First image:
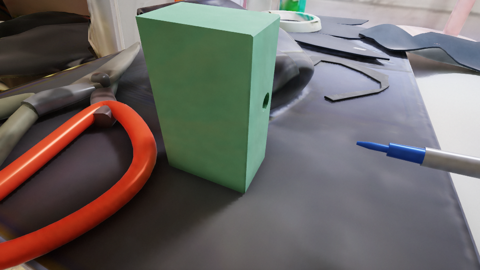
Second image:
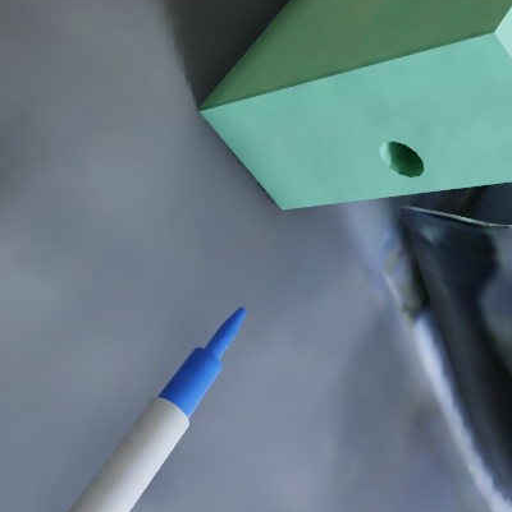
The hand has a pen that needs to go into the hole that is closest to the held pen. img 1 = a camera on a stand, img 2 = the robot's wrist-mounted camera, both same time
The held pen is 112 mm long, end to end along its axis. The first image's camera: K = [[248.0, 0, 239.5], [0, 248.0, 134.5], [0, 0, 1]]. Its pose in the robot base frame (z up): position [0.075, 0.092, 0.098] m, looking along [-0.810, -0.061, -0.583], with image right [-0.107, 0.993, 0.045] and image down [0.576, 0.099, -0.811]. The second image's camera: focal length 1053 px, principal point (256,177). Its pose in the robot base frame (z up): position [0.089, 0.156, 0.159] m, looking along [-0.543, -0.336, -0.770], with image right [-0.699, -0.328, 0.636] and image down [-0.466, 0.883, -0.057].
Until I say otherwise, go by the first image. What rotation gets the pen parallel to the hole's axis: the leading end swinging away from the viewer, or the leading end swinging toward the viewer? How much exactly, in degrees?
toward, 8 degrees
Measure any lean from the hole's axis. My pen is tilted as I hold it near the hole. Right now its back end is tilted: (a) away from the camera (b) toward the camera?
b
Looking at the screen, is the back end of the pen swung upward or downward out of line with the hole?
upward
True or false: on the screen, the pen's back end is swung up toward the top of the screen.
True
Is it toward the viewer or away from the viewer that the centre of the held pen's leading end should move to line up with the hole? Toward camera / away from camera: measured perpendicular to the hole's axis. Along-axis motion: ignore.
away
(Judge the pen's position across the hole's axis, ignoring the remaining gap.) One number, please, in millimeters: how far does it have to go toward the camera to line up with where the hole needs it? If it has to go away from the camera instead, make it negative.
-2 mm
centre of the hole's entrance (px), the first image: (265,102)
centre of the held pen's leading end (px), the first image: (356,142)
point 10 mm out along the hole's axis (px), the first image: (291,108)
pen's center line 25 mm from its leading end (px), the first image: (452,162)
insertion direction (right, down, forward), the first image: [-0.91, -0.27, 0.31]
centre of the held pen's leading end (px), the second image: (242,310)
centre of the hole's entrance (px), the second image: (401,159)
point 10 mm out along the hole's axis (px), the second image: (369,207)
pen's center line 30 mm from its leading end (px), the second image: (112,492)
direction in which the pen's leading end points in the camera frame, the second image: [0.49, -0.62, 0.62]
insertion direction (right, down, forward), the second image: [0.53, -0.69, 0.49]
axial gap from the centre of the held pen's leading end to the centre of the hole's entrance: 34 mm
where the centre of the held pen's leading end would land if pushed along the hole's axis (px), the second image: (365,138)
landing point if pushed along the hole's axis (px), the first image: (260,117)
